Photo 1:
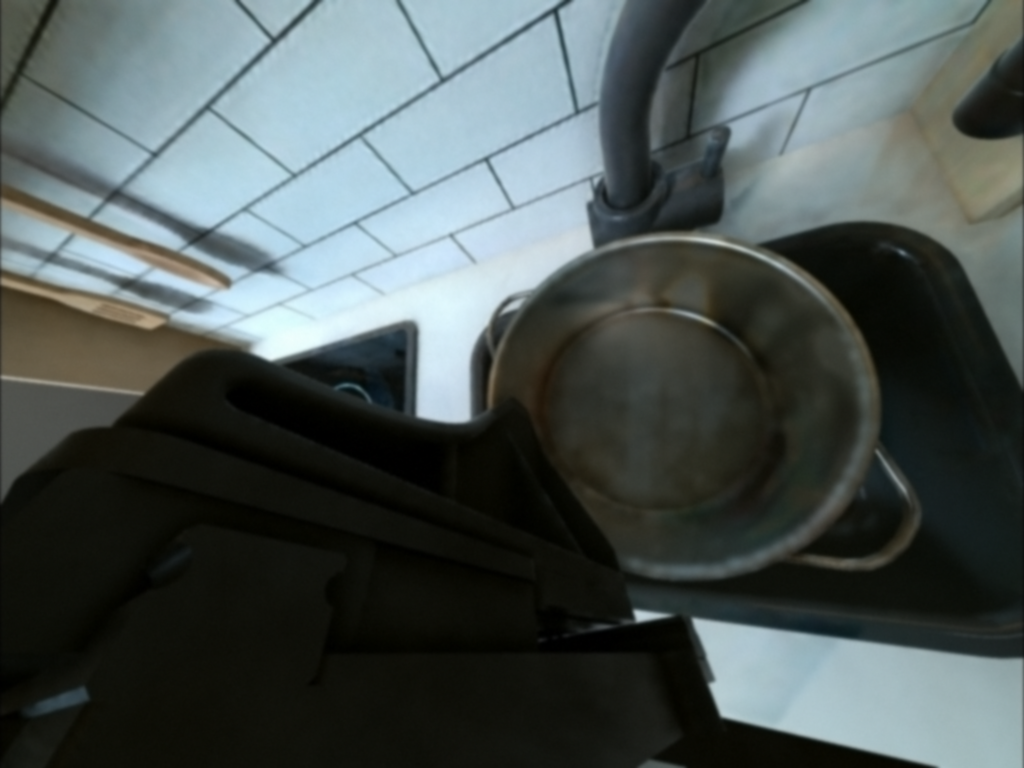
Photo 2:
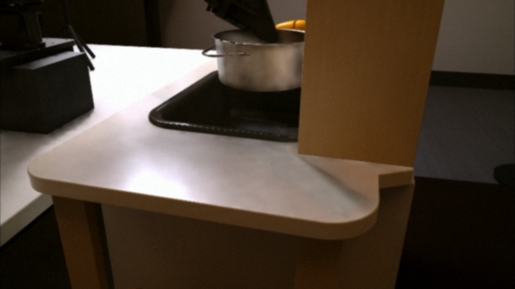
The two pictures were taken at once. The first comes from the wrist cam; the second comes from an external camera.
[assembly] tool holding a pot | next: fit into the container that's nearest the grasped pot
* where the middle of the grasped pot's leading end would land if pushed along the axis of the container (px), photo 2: (264, 92)
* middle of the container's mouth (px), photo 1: (666, 422)

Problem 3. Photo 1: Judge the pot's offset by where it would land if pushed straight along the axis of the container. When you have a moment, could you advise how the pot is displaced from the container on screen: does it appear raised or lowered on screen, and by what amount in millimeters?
Raised, 7 mm

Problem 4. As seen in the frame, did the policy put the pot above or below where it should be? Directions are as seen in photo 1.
Above
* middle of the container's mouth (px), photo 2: (255, 93)
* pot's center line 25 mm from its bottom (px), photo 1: (639, 399)
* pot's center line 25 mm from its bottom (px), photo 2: (264, 59)

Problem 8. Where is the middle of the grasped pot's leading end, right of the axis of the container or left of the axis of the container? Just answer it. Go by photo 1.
left

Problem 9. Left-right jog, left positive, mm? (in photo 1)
-11 mm
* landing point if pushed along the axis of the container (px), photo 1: (642, 410)
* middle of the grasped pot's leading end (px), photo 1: (641, 406)

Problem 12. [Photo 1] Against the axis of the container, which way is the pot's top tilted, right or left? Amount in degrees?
0°
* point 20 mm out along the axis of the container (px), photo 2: (255, 77)
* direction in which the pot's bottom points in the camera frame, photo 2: [0.00, 0.92, 0.40]
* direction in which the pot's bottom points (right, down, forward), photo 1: [0.41, 0.19, 0.89]
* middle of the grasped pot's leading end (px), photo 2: (264, 80)
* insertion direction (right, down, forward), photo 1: [0.41, 0.21, 0.89]
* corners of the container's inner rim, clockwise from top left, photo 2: (146, 118), (222, 68), (333, 76), (310, 136)

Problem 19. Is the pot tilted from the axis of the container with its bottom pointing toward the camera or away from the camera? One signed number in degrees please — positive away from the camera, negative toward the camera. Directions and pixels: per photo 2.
0
